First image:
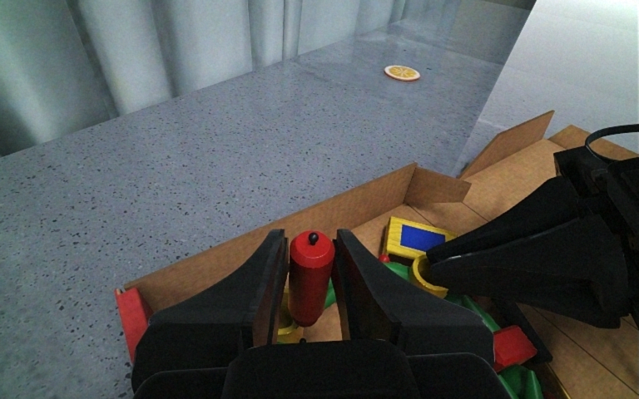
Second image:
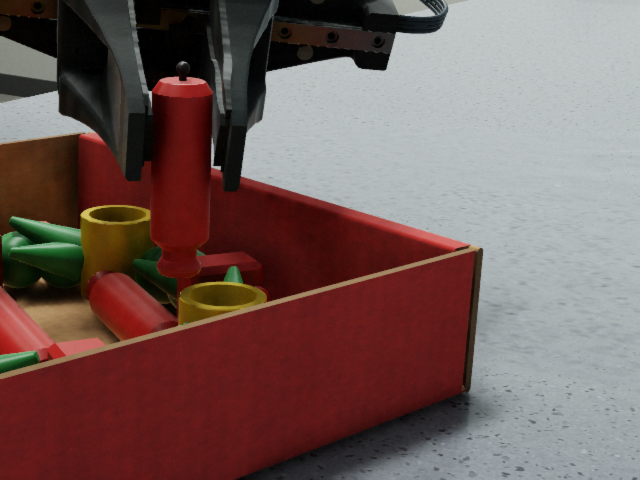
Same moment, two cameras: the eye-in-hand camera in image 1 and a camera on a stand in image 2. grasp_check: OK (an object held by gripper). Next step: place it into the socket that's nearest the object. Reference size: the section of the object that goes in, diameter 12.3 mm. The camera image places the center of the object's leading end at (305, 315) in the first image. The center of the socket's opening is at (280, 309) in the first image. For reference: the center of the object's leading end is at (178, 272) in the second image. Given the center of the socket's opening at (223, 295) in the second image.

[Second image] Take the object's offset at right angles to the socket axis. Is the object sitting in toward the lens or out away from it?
out
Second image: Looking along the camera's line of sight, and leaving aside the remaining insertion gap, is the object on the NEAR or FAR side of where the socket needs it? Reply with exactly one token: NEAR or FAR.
FAR
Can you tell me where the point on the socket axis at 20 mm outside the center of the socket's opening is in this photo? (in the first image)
(280, 287)
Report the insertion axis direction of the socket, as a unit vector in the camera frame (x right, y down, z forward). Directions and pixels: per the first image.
[-0.09, 0.73, 0.68]
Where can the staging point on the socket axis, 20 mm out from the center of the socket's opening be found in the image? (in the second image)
(224, 224)
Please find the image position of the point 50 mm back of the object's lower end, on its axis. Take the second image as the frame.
(182, 91)
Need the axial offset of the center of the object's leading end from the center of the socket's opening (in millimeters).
5.1 mm
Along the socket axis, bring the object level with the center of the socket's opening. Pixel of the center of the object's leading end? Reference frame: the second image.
(178, 289)
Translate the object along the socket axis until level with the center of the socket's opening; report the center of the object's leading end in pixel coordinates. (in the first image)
(304, 320)
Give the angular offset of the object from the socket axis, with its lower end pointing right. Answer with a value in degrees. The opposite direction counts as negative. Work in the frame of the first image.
0
